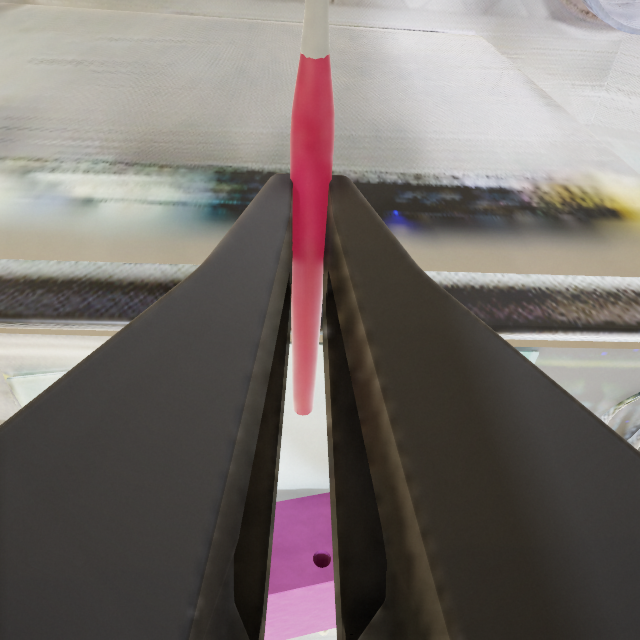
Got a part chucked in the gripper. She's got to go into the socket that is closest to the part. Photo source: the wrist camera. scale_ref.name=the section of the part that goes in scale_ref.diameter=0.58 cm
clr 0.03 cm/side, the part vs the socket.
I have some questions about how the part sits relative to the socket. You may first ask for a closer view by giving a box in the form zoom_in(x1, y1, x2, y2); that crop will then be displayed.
zoom_in(120, 240, 480, 600)
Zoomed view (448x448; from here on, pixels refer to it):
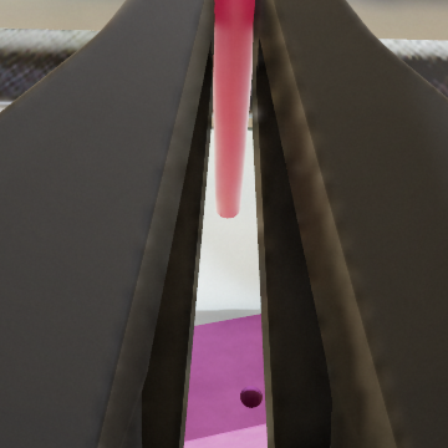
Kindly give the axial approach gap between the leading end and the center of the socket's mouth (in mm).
76.4 mm
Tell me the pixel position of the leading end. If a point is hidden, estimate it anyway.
[227, 208]
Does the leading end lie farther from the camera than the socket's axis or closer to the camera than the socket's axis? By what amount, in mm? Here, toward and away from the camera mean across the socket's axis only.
Farther, 1.4 mm
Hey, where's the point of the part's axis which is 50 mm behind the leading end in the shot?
[232, 68]
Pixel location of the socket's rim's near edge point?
[250, 408]
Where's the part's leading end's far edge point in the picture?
[229, 196]
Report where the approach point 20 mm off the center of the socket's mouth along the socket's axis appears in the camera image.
[256, 359]
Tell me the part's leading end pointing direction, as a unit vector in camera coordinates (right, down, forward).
[-0.04, 0.56, 0.83]
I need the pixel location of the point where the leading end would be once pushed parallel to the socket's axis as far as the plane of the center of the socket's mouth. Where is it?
[216, 388]
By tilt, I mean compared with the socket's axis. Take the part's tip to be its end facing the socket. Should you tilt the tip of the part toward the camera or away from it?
toward
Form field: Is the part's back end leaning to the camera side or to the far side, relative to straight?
The back end leans 17° to the camera side.
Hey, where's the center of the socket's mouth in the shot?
[251, 396]
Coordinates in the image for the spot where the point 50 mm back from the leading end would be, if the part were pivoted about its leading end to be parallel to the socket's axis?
[240, 5]
